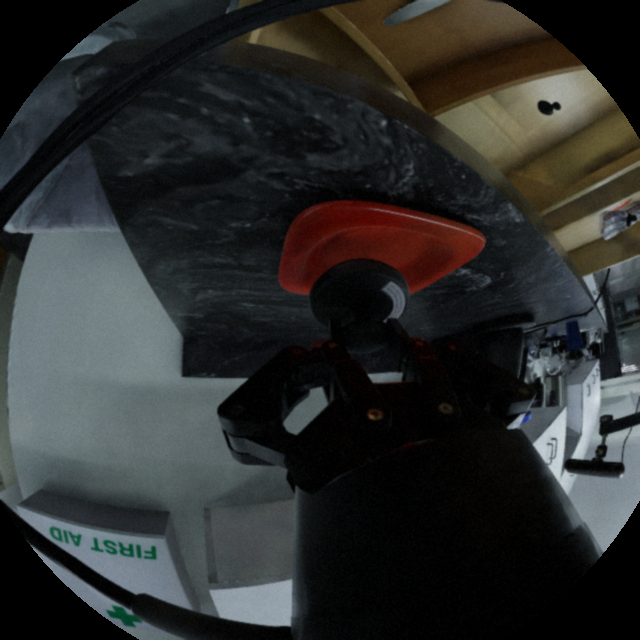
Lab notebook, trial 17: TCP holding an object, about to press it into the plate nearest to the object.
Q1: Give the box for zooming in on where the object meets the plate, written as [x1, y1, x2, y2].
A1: [210, 120, 540, 450]
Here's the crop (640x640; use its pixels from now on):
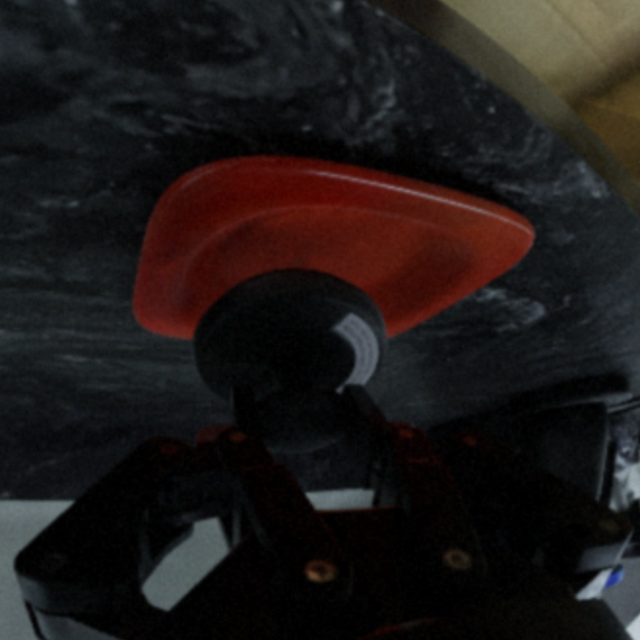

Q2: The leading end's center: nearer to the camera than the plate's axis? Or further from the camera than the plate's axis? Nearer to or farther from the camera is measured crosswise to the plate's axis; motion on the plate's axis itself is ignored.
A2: Nearer

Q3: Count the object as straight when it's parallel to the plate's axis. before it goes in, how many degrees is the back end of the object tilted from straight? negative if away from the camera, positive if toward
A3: +25°

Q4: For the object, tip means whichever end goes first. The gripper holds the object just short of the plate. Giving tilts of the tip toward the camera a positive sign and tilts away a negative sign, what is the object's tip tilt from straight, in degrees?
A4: -25°

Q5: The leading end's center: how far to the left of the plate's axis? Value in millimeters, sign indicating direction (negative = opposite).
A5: 15.1

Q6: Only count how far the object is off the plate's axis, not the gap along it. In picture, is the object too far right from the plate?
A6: No

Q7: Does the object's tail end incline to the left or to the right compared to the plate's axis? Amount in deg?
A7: 4° right

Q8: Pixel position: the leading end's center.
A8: (288, 334)

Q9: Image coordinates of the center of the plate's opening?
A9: (320, 291)

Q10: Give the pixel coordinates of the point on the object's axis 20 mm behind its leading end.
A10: (293, 373)

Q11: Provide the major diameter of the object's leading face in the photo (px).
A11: 167

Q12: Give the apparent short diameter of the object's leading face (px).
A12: 116

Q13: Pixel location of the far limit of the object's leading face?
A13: (297, 384)

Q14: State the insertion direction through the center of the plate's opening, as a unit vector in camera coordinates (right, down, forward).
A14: [-0.04, -0.97, 0.22]

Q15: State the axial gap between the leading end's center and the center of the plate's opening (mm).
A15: 20.1

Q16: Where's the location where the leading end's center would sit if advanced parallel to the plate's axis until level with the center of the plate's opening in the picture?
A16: (283, 287)

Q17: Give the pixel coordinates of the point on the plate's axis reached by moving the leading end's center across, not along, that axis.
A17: (326, 336)

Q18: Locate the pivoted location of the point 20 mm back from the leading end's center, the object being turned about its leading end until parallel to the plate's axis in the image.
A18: (292, 383)
